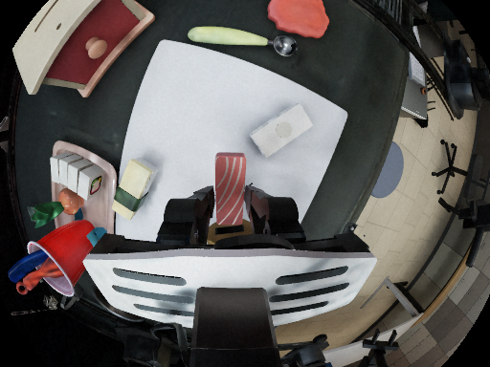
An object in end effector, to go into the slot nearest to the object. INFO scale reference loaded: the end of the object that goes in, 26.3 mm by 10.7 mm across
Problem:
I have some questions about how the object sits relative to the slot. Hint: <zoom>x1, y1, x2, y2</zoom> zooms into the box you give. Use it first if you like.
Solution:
<zoom>160, 140, 310, 290</zoom>
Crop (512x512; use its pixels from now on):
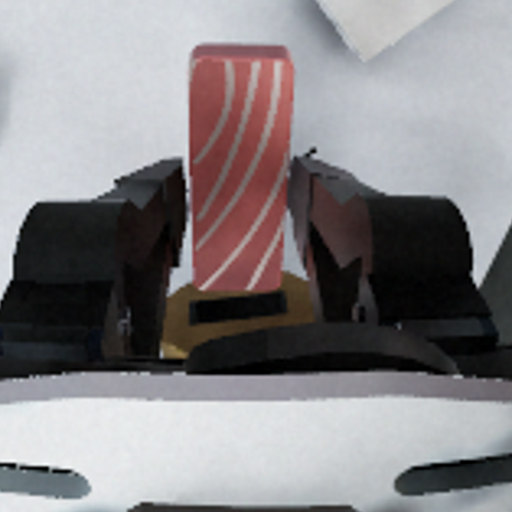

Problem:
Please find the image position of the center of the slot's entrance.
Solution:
(237, 307)

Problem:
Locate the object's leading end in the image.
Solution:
(236, 280)

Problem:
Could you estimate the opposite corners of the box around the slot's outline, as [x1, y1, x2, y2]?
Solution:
[193, 292, 283, 323]

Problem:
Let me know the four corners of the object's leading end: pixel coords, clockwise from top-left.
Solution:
(197, 269), (275, 269), (278, 291), (196, 292)

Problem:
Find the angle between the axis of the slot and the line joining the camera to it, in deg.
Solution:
58

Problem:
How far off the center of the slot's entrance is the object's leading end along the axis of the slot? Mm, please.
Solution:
13.0 mm

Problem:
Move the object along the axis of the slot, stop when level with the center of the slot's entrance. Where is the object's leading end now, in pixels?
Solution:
(242, 315)

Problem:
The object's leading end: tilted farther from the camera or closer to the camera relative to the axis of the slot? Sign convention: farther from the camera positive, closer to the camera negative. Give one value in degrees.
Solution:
12

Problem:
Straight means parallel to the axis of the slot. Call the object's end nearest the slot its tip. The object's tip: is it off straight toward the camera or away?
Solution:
Away, by 12°.

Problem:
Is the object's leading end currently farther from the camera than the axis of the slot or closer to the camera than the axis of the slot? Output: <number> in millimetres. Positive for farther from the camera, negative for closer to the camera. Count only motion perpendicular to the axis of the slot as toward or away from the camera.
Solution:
-4.9

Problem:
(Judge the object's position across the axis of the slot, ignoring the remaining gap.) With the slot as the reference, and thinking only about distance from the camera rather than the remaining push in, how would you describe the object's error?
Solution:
Closer to the camera than the target

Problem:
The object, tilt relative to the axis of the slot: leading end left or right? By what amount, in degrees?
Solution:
7° left

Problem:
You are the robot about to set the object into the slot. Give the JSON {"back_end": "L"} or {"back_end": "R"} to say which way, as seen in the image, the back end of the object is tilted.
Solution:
{"back_end": "R"}

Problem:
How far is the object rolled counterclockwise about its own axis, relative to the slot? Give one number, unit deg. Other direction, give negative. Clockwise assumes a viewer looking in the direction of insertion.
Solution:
-1

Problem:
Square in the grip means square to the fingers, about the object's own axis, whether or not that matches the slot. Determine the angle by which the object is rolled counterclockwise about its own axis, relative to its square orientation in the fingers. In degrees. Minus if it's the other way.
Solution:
1
